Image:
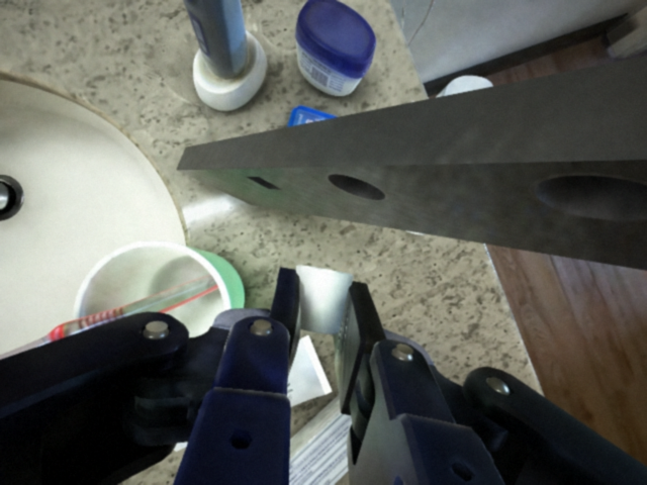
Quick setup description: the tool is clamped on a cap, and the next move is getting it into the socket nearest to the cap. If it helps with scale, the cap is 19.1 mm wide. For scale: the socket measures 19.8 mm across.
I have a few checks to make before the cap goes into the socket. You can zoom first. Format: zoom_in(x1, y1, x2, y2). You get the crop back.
zoom_in(230, 120, 470, 360)
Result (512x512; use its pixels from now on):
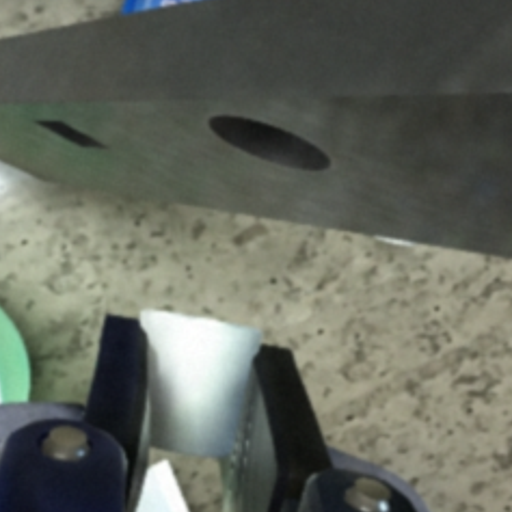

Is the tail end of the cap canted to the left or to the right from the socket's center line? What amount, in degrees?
10° right

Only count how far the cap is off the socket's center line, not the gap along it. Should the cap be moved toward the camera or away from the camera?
toward the camera

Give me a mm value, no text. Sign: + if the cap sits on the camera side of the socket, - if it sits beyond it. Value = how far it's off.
-2.6

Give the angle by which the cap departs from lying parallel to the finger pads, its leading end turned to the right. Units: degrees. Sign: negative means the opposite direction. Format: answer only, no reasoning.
-1

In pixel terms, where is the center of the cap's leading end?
x=202, y=319

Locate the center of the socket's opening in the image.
x=268, y=144

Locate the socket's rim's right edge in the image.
x=330, y=167

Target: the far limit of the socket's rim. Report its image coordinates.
x=263, y=159

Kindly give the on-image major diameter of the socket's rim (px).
129

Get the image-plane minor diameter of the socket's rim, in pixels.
35

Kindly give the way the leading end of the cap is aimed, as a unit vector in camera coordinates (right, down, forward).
[0.18, -0.98, 0.11]

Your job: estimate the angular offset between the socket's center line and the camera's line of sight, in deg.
75

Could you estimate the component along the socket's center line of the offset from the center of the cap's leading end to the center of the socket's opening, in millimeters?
28.5

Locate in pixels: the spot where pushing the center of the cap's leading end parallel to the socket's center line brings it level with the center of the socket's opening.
x=267, y=148

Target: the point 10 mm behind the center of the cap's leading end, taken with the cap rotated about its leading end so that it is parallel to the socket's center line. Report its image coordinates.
x=179, y=381

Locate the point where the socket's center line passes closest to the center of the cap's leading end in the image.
x=202, y=319
